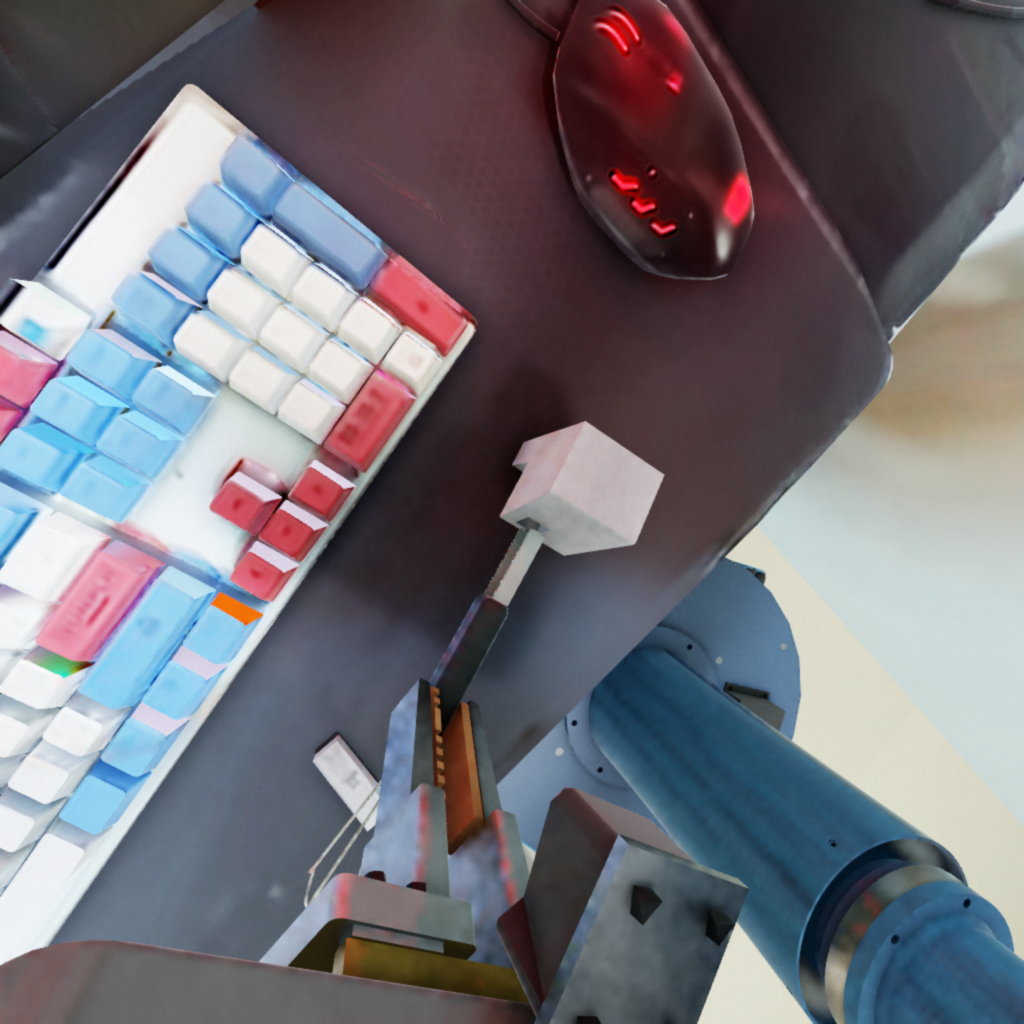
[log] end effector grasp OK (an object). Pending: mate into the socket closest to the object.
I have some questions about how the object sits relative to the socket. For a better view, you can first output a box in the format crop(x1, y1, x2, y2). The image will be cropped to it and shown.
crop(460, 490, 580, 610)
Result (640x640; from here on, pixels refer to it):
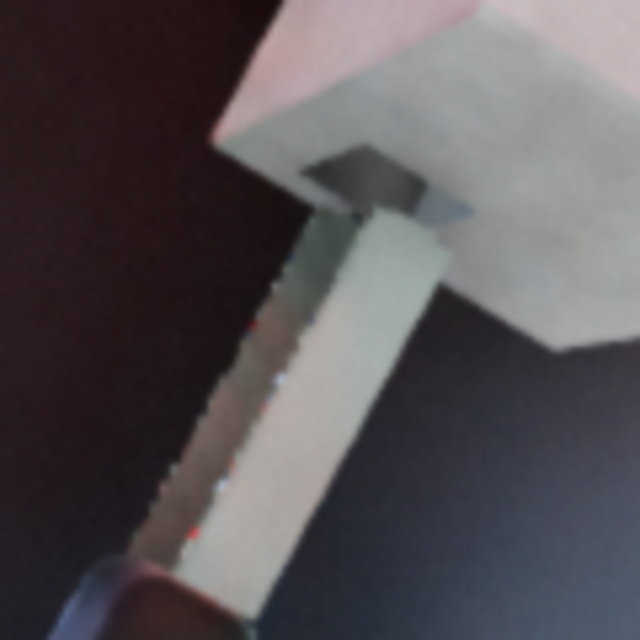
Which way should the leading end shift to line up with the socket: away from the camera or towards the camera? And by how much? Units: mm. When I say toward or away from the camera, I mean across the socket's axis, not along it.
Away, 1.9 mm
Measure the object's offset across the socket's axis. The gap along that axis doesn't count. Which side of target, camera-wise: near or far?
Near.
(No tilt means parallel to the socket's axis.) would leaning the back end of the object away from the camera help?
no
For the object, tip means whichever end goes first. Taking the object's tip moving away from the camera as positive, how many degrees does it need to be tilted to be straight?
6°
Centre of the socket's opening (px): (385, 191)
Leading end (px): (388, 221)
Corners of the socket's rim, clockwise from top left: (296, 171), (365, 143), (480, 213), (403, 236)
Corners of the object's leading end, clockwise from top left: (322, 197), (381, 199), (457, 247), (394, 242)
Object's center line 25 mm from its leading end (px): (200, 563)
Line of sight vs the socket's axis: 73 degrees
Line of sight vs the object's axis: 80 degrees
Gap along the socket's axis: 2.3 mm
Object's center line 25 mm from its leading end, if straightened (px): (214, 567)
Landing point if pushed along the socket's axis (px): (403, 191)
